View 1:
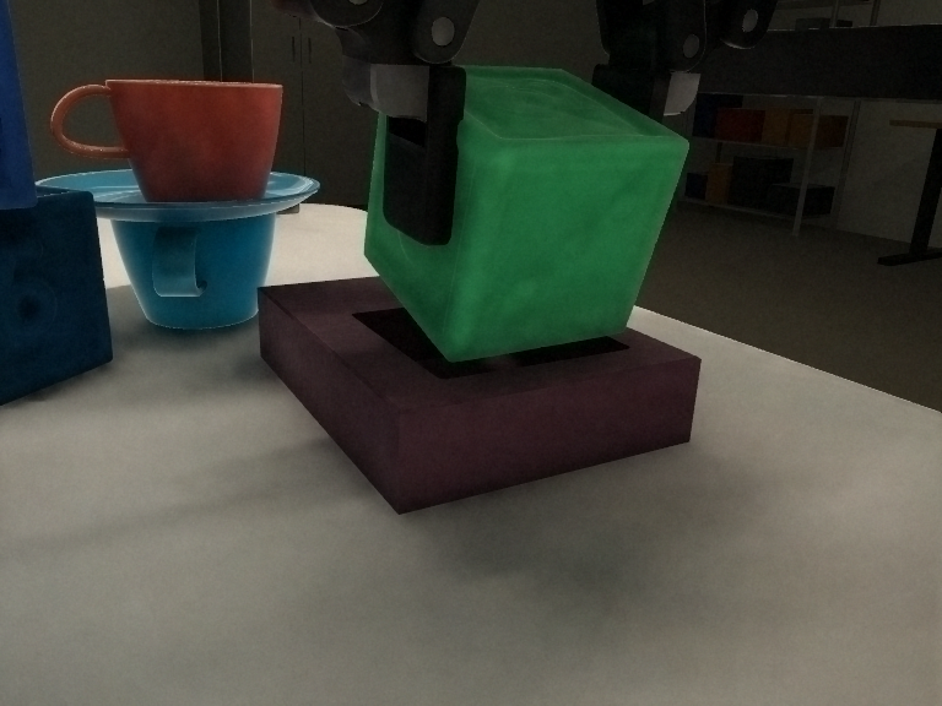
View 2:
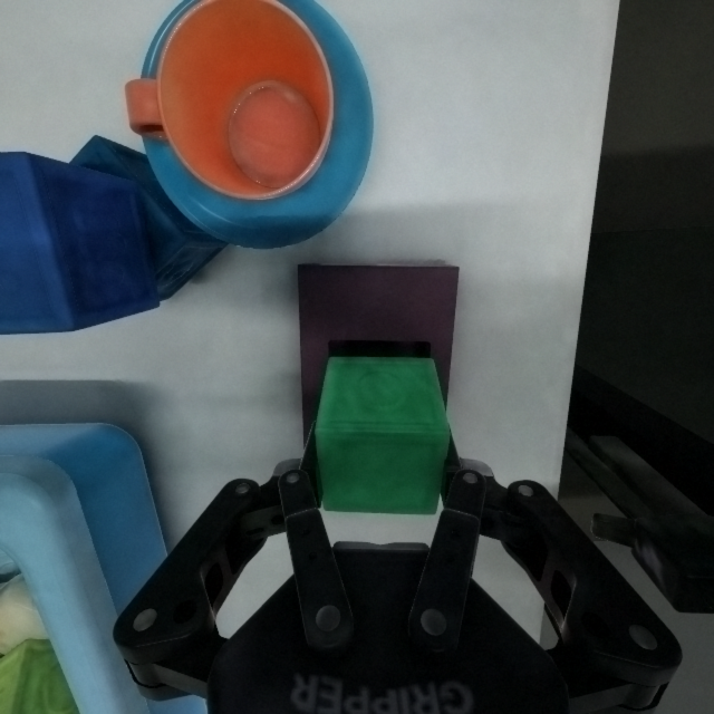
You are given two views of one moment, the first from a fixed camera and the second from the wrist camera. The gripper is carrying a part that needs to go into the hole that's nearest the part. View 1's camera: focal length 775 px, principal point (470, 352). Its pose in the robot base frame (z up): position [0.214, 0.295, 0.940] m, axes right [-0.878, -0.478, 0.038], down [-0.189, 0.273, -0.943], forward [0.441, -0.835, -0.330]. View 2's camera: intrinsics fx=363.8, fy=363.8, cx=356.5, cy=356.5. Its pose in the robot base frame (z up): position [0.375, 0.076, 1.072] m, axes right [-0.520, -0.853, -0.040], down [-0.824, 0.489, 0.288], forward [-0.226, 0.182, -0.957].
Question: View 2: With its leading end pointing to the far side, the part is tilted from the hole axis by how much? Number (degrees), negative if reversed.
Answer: -17
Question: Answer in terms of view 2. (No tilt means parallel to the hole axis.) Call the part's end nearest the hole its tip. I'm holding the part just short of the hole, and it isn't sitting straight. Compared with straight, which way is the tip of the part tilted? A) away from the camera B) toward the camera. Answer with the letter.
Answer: B
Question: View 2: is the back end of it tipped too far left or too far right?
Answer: left
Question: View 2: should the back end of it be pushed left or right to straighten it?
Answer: right
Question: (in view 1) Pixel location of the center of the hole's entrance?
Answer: (485, 330)
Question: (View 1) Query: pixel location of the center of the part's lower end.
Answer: (490, 294)
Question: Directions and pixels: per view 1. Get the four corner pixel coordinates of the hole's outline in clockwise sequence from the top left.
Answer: (349, 313), (516, 294), (634, 348), (440, 380)
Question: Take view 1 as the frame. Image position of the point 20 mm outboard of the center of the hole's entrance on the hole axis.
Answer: (488, 258)
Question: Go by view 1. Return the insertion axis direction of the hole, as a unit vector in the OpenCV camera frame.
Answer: [-0.04, 0.94, 0.33]
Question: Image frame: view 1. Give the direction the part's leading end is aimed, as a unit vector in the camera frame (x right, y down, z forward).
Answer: [-0.17, 0.81, 0.56]
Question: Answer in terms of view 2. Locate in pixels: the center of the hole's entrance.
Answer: (378, 389)
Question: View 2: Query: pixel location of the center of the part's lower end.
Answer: (379, 396)
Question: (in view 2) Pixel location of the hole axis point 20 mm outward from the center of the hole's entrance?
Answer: (378, 403)
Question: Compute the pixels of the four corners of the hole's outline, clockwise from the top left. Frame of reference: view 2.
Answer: (328, 339), (431, 341), (424, 435), (329, 432)
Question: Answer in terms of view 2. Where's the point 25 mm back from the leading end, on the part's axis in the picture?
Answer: (379, 429)
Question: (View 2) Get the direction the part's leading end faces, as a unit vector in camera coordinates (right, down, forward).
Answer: [0.05, -0.55, 0.83]
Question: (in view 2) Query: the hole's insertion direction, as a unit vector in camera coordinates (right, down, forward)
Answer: [0.04, -0.29, 0.96]
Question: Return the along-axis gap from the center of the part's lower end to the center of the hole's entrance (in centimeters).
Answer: 1.02
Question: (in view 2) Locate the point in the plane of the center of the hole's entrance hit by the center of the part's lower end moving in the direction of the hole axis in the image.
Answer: (379, 389)
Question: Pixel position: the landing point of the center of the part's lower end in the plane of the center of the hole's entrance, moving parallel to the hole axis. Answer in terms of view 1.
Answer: (488, 330)
